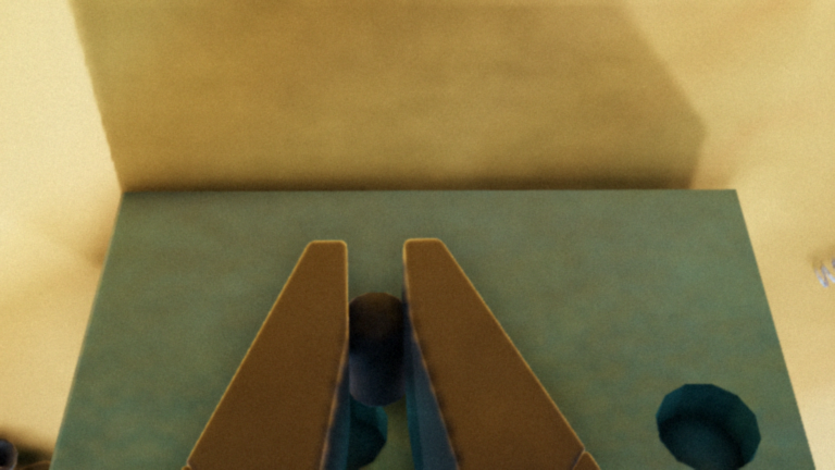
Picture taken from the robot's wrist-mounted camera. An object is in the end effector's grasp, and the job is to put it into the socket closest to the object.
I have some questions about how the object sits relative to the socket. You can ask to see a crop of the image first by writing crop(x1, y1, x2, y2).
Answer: crop(230, 150, 550, 470)
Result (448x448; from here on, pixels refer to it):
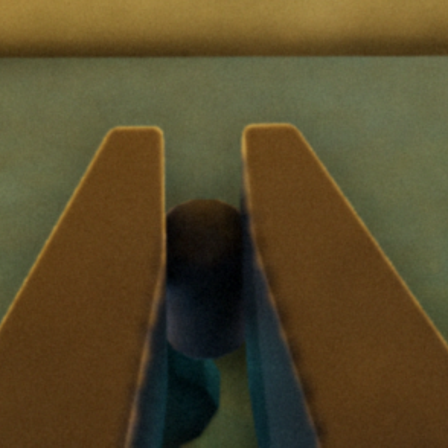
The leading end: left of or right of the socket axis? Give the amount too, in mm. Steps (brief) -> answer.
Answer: Leading end at (207, 326), socket at (149, 389)
Gap along the axis ≈ 7.0 mm
Pushed straight in, it lands at (209, 368)
Its miss has a component of 61.9 px right
Scale that way ≈ 11.13 px/mm
Offset = 61.9 / 11.13 = 5.6 mm
So: Right, 5.6 mm
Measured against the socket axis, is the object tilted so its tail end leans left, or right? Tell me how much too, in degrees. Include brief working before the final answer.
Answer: Leading end at (207, 326)
10 mm back along its center line: (204, 250)
If it were straight, that would be at (202, 260)
The difference has a component of 2.4 px right
At about 12.26 px/mm, that's 2.4 / 12.26 = 0.2 mm
Its tail end leans asin(0.2 / 10) = 1° that way, so its leading end points left
So: Right, 1 deg
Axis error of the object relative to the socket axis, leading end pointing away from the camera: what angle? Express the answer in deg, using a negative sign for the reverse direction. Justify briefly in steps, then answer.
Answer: Leading end at (207, 326)
10 mm back along its center line: (204, 250)
If it were straight, that would be at (202, 260)
The difference has a component of 10.3 px farther from the camera
At about 10.06 px/mm, that's 10.3 / 10.06 = 1.0 mm
Its tail end leans asin(1.0 / 10) = 6° that way, so its leading end points closer to the camera
So: -6
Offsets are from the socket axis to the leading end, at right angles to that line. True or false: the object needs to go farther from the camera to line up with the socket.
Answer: False
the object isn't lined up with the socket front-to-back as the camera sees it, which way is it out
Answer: back, away from the camera
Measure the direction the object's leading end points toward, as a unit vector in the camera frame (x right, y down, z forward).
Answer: [0.00, 0.73, 0.69]
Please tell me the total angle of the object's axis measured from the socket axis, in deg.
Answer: 6 deg
